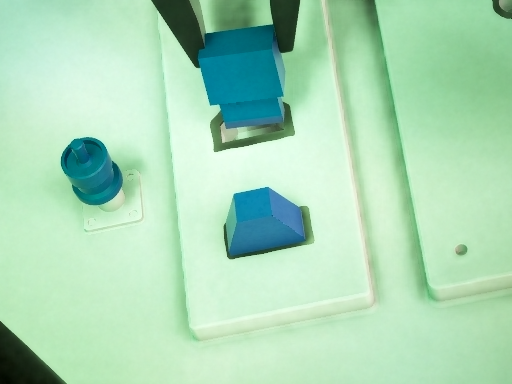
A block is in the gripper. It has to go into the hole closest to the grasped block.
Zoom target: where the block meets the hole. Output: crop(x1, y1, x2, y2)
crop(170, 40, 320, 190)
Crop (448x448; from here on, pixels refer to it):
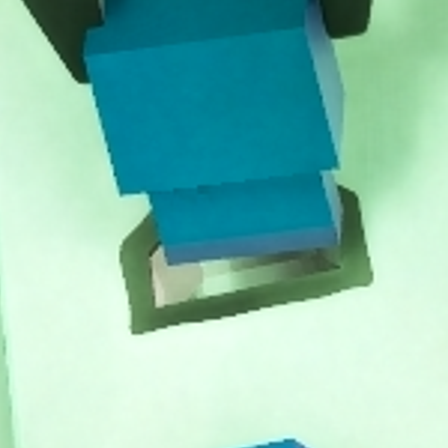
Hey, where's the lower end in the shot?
[255, 231]
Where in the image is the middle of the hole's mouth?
[243, 245]
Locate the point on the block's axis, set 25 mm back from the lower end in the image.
[201, 16]
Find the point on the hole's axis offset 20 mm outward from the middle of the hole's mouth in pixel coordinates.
[198, 130]
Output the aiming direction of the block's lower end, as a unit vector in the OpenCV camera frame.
[0.20, 0.77, 0.61]
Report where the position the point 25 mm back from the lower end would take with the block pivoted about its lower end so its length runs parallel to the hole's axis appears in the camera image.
[200, 84]
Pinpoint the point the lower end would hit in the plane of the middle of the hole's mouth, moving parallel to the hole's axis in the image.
[260, 244]
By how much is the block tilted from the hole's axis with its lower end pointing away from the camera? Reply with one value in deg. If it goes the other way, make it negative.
-20
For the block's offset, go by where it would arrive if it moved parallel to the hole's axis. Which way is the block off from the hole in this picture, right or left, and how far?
Right, 1.6 mm
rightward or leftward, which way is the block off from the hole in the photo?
rightward
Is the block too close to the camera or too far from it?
Too close
